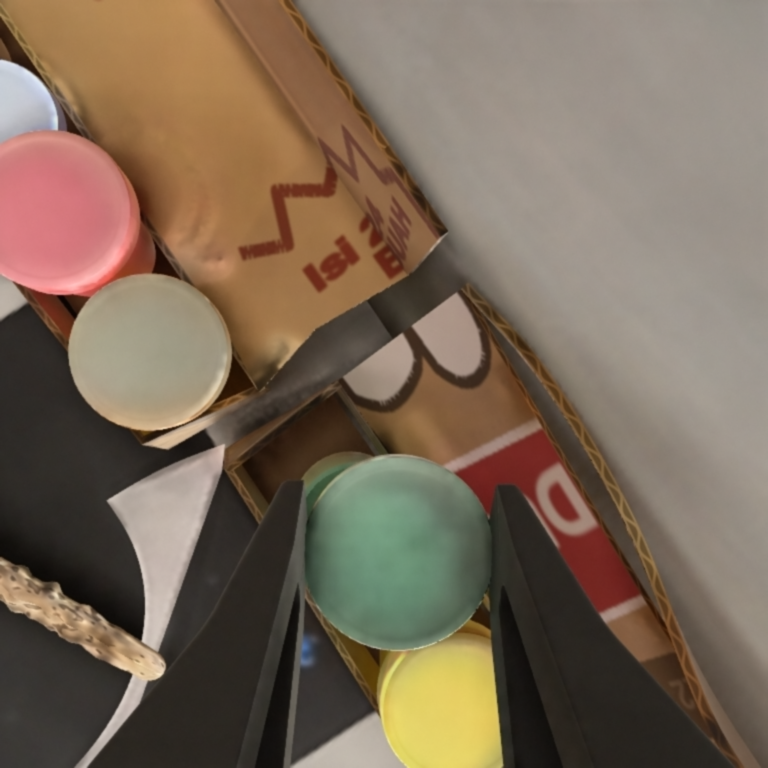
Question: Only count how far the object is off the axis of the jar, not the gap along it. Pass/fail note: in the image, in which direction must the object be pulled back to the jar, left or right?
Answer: Left

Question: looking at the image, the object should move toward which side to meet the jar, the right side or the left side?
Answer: the left side

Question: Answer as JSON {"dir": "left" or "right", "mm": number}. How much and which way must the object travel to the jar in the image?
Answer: {"dir": "left", "mm": 4.8}

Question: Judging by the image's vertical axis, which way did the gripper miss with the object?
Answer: Up

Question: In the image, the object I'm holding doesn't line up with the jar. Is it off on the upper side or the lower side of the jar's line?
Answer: upper

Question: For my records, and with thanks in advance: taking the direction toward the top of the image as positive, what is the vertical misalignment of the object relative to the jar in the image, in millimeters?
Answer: +0.7 mm

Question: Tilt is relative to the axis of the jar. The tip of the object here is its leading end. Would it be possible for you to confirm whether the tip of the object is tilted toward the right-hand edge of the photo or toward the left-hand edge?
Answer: It is tilted toward the right-hand edge.
